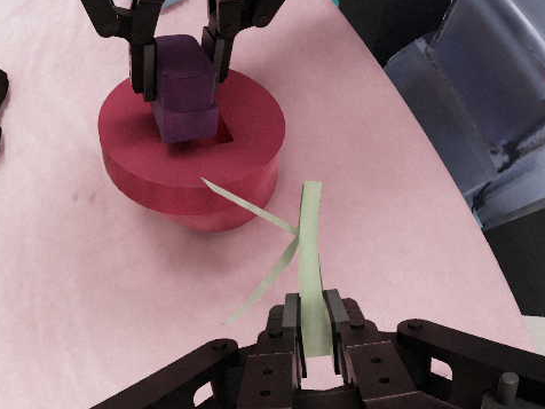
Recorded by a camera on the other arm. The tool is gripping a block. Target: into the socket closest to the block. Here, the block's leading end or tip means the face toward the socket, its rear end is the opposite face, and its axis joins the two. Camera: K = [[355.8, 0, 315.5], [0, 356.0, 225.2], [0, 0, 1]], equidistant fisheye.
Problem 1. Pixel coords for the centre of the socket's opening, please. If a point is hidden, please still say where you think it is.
(192, 111)
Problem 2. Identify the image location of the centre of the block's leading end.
(177, 110)
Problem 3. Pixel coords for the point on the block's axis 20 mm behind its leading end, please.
(179, 82)
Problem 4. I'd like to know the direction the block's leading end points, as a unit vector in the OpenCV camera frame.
[-0.27, 0.62, 0.74]
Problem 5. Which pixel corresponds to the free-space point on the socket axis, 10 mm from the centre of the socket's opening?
(194, 99)
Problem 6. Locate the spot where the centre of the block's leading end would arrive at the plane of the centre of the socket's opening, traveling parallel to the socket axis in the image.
(177, 118)
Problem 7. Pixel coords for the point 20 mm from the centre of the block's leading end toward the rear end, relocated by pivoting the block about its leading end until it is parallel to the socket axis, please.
(179, 84)
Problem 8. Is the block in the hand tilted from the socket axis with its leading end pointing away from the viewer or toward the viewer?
Toward
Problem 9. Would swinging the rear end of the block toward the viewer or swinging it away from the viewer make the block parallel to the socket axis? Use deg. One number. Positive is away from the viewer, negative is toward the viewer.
-5.9
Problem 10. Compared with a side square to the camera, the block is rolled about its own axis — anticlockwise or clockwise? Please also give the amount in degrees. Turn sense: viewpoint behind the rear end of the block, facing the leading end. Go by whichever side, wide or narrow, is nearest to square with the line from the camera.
Anticlockwise, 14.5 degrees
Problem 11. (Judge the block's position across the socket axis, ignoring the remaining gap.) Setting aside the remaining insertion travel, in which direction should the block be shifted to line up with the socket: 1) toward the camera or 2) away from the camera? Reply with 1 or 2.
2
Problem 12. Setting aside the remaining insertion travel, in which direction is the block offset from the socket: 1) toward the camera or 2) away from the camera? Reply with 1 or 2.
1
